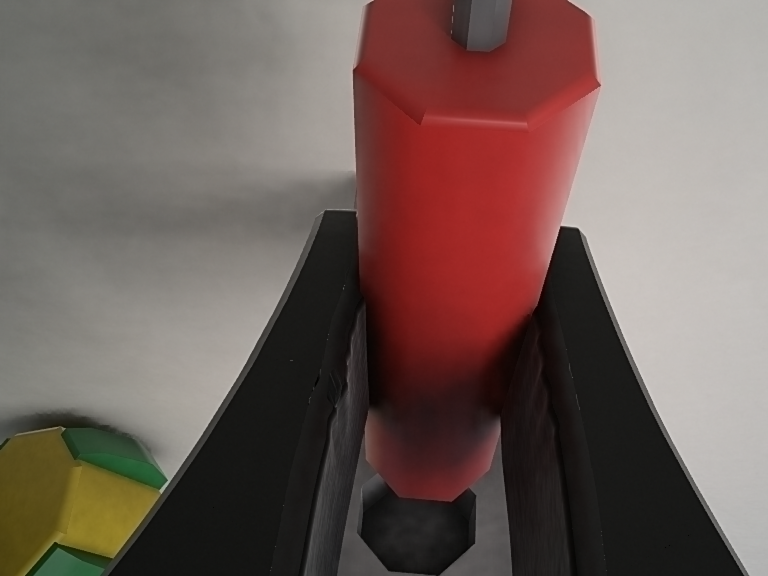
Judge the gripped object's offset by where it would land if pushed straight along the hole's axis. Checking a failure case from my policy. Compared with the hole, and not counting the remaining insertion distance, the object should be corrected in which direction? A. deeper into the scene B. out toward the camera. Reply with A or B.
B
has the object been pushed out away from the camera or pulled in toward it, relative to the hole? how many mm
pushed out away from the camera, 3.0 mm
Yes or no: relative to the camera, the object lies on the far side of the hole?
Yes
